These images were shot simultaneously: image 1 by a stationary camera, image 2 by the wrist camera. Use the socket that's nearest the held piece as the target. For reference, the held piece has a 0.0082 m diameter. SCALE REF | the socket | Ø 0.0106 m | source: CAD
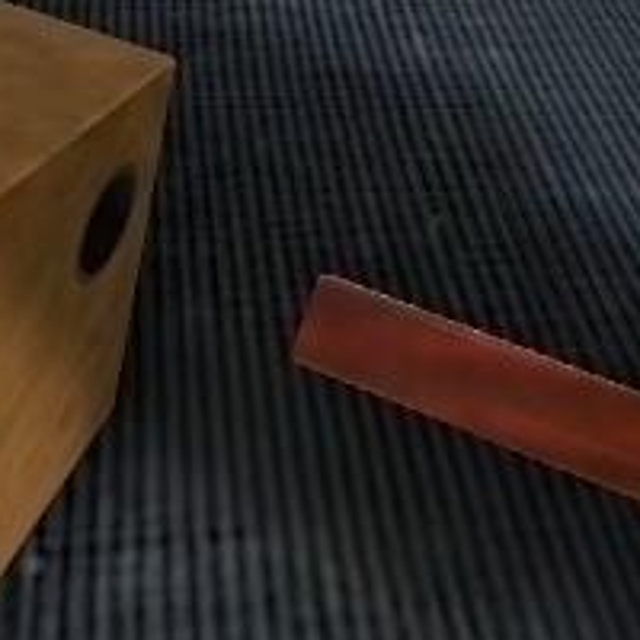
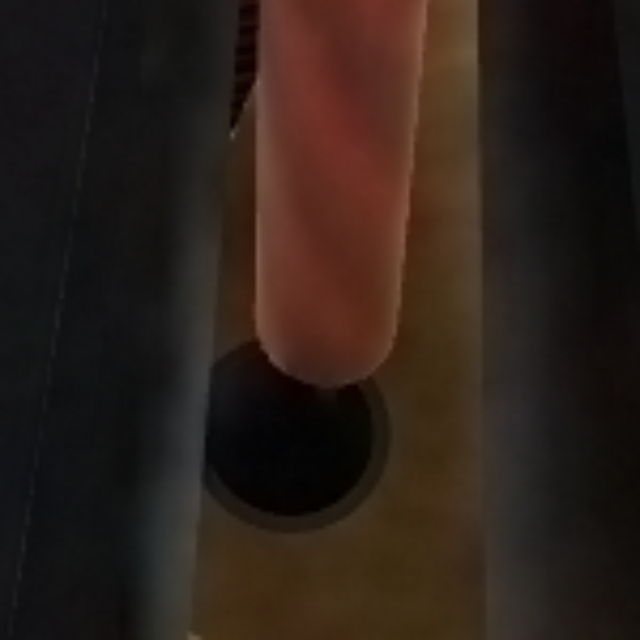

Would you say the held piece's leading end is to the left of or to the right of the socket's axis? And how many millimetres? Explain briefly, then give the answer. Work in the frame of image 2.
Leading end at (326, 320), socket at (289, 431)
Gap along the axis ≈ 21.2 mm
Pushed straight in, it lands at (323, 445)
Its miss has a component of 34.7 px to the right
Scale that way ≈ 15.97 px/mm
Offset = 34.7 / 15.97 = 2.2 mm
Answer: right, 2.2 mm

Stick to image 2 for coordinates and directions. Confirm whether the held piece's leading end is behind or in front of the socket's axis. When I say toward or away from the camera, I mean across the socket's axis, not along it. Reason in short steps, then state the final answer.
Image 2: leading end at (326, 320), socket at (289, 431)
Image 1: leading end at (306, 315), socket at (108, 223)
Let g be the gap along the axis, d the offset away from image 2's camera, and s the offset to the right in image 2
s ≈ 2.2 mm
In image 2 it looks 6.2 mm out along the axis: 0.33 g + 0.94 d - 0.01 s = 6.2
In image 1 it looks 19.6 mm out along the axis: 0.95 g + 0.27 d - 0.16 s = 19.6
Solving: g = 21.2 mm, d = -0.8 mm
Answer: in front

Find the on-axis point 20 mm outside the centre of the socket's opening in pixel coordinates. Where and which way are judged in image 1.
(300, 295)

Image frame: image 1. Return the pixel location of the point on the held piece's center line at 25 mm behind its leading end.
(583, 423)

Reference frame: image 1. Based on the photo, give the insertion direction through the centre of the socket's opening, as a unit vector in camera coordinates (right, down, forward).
[-0.93, -0.31, 0.18]

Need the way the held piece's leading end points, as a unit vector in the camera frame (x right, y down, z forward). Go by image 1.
[-0.93, -0.32, 0.18]

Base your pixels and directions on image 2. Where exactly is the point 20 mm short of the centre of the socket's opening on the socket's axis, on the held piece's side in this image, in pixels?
(288, 312)

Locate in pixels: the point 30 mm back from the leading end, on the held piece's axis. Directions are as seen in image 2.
(337, 104)

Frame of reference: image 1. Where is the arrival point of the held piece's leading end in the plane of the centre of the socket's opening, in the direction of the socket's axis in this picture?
(97, 235)

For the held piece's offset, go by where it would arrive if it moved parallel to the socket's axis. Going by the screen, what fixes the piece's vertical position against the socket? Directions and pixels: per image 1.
Bring it higher

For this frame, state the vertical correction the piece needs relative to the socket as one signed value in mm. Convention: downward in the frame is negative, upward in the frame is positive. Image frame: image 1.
+1.4 mm

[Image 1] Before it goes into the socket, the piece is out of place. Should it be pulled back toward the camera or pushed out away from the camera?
Pushed out
